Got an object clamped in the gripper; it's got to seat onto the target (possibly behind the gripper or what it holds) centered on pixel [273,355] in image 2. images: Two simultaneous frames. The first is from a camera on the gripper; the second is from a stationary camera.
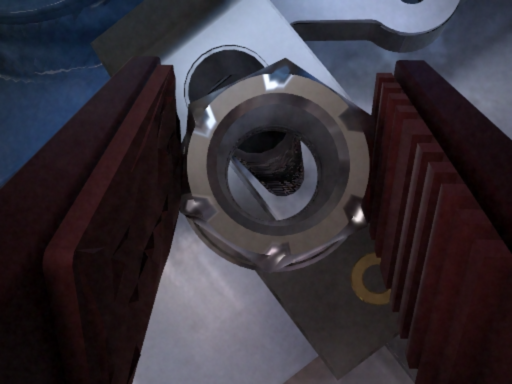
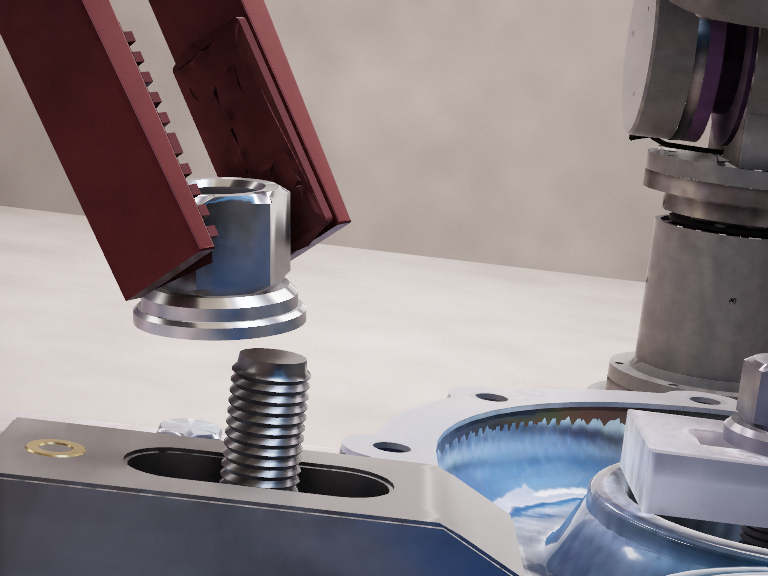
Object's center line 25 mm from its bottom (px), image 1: (278, 164)
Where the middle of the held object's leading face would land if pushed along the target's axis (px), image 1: (274, 178)
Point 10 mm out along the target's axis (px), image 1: (248, 105)
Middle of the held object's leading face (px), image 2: (220, 319)
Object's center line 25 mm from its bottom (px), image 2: (218, 186)
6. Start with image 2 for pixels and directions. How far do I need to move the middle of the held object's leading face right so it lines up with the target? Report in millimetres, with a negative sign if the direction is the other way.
10.5
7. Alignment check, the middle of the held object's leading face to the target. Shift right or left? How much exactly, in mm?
Right, 10.5 mm
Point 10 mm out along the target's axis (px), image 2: (279, 302)
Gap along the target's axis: 4.7 mm
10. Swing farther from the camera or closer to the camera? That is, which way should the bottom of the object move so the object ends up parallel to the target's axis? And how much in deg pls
Closer, 2°
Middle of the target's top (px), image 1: (255, 119)
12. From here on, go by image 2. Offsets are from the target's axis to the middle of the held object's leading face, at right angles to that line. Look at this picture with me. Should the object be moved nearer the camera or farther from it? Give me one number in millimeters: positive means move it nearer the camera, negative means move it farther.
+4.5 mm
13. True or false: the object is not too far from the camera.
False
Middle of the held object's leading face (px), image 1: (272, 175)
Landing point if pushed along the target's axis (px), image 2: (217, 344)
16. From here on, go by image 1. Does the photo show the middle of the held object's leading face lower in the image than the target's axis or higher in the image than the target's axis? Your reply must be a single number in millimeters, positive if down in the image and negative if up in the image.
10.9
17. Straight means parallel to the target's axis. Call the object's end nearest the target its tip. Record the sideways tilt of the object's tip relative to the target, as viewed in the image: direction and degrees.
Left, 6°
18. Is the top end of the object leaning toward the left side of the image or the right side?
Right side
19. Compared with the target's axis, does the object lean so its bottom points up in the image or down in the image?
Up
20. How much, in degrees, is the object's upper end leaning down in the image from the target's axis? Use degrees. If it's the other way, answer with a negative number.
4
